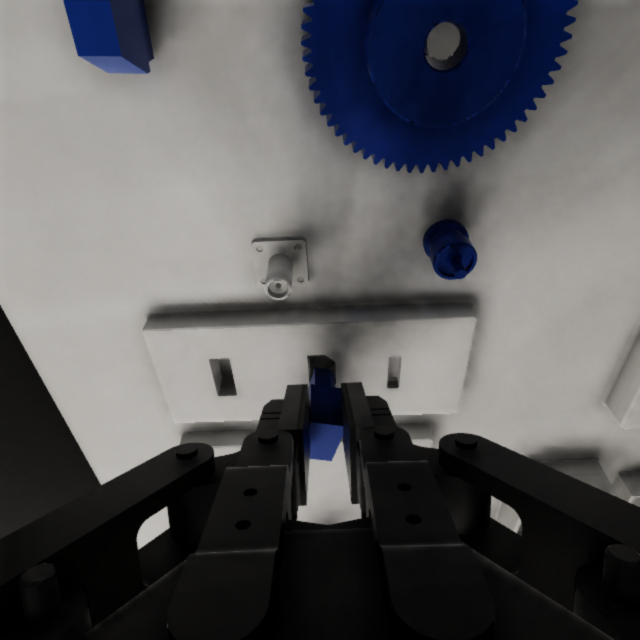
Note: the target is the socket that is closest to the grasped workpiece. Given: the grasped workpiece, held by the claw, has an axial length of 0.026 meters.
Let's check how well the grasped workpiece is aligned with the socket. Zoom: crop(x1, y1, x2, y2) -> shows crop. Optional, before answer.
crop(260, 320, 390, 450)
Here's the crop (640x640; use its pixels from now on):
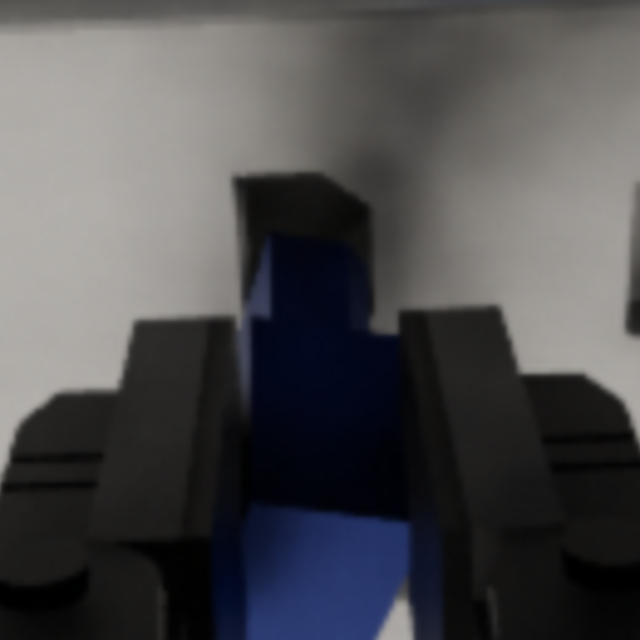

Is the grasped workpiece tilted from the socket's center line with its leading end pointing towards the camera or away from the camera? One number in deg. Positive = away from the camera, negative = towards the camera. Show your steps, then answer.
Leading end at (297, 310)
20 mm back along its center line: (302, 528)
If it were straight, that would be at (300, 514)
The difference has a component of 14.6 px away from the camera
At about 9.35 px/mm, that's 14.6 / 9.35 = 1.6 mm
Its rear end leans asin(1.6 / 20) = 5° that way, so its leading end points towards the camera
Answer: -5

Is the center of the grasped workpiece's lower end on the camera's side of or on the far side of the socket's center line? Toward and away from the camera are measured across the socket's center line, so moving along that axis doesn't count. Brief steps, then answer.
Leading end at (297, 310), socket at (305, 265)
Gap along the axis ≈ 1.2 mm
Pushed straight in, it lands at (297, 299)
Its miss has a component of 33.8 px away from the camera
Scale that way ≈ 9.37 px/mm
Offset = 33.8 / 9.37 = 3.6 mm
Answer: Far side
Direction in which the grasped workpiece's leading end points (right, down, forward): [-0.02, -0.67, 0.74]
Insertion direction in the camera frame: [-0.01, -0.61, 0.79]
